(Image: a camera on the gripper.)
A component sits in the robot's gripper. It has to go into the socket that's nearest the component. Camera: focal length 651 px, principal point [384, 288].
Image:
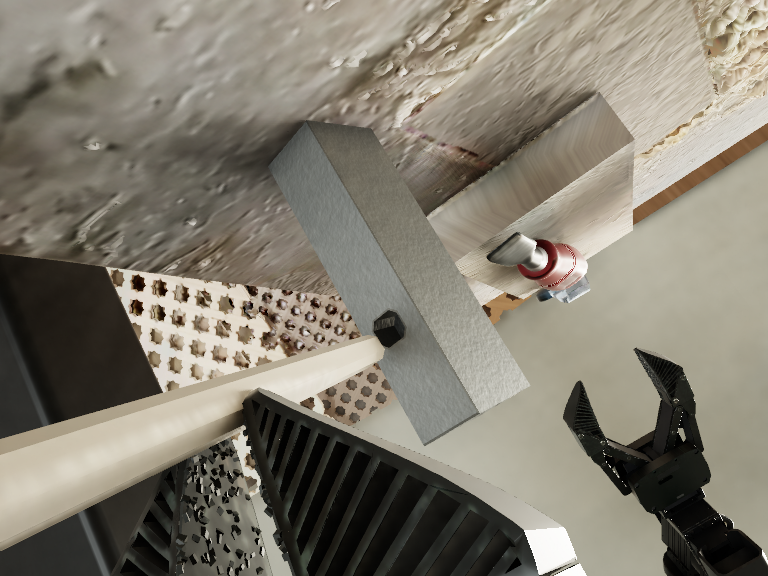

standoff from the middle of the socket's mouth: 14 mm
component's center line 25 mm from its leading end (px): [345, 360]
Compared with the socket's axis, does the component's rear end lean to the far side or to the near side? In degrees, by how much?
near side, 26 deg
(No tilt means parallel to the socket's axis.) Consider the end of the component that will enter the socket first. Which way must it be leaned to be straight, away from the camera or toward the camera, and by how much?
Toward the camera, 26°
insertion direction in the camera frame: [0.60, -0.11, 0.79]
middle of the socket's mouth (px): [388, 329]
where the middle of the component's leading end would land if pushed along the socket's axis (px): [393, 343]
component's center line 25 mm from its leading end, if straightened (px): [311, 369]
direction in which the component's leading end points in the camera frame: [0.21, 0.01, 0.98]
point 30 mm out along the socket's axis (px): [327, 345]
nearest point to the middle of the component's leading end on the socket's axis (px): [361, 336]
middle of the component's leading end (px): [367, 351]
